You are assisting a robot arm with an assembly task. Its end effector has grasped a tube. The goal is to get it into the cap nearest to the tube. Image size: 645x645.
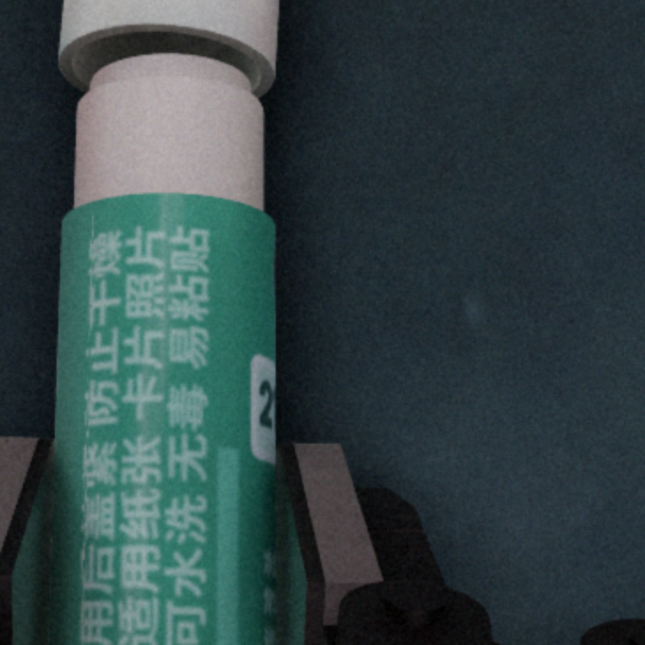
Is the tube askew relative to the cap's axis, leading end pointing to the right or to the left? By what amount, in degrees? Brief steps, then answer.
Leading end at [170, 86]
50 mm back along its center line: [164, 521]
If it were straight, that would be at [139, 520]
The difference has a component of 24.6 px to the right
At about 9.32 px/mm, that's 24.6 / 9.32 = 2.6 mm
Its back end leans asin(2.6 / 50) = 3° that way, so its leading end points to the left
=> left, 3°
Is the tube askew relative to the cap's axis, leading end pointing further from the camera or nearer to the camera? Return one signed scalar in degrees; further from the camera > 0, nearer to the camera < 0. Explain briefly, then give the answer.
Leading end at [170, 86]
50 mm back along its center line: [164, 521]
If it were straight, that would be at [139, 520]
The difference has a component of 0.2 px further from the camera
At about 1.0 px/mm, that's 0.2 / 1.0 = 0.2 mm
Its back end leans asin(0.2 / 50) = 0° that way
=> 0
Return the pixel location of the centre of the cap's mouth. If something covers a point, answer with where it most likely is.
[166, 73]
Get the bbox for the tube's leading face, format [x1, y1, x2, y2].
[90, 52, 251, 117]
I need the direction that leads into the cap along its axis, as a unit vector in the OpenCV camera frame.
[0.07, -0.97, 0.23]
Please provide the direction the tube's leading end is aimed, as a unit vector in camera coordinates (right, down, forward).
[0.01, -0.97, 0.22]
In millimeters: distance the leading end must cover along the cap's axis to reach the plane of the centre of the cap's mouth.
1.6 mm
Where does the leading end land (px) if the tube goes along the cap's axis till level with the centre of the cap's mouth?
[171, 73]
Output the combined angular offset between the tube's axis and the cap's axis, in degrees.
3°
